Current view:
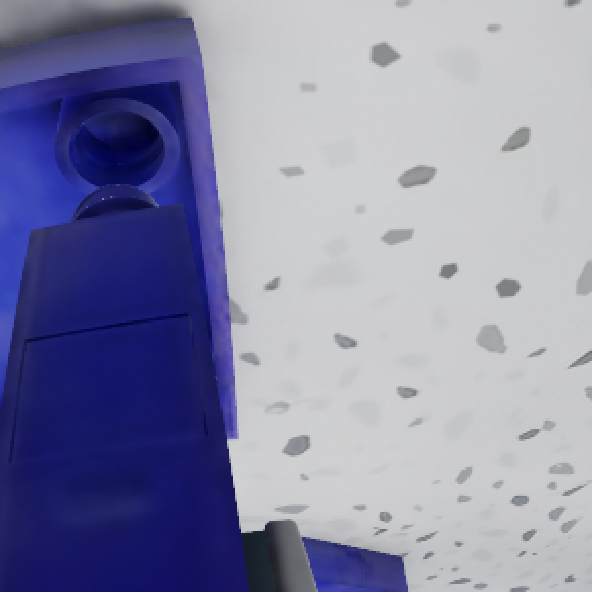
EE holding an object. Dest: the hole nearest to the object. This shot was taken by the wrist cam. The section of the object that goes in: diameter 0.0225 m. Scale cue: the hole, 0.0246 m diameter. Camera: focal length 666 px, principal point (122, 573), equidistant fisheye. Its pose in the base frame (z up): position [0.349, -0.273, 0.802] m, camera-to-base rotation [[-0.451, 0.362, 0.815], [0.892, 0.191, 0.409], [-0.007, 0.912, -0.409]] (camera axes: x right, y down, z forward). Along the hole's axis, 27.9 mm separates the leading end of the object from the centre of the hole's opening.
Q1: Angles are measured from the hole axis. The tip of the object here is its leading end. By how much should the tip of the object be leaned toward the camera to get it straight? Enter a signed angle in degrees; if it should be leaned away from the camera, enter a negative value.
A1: 8°
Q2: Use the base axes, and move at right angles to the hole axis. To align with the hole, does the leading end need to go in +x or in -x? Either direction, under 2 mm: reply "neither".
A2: -x
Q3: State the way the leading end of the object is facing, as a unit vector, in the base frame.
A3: [0.13, 0.04, -0.99]
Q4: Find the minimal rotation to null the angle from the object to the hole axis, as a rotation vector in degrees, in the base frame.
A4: [-2, 8, 0]
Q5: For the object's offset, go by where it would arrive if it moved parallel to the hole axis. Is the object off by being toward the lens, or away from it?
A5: Away from the lens, 3.6 mm.
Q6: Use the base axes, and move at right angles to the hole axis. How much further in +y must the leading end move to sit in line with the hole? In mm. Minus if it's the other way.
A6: -2.1
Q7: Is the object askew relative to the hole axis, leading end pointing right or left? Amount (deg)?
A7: Left, 1 deg
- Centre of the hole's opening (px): (117, 151)
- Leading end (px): (117, 220)
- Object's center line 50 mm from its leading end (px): (121, 349)
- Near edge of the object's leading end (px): (118, 182)
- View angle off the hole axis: 30 deg
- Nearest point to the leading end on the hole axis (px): (115, 208)
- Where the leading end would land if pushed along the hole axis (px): (118, 162)
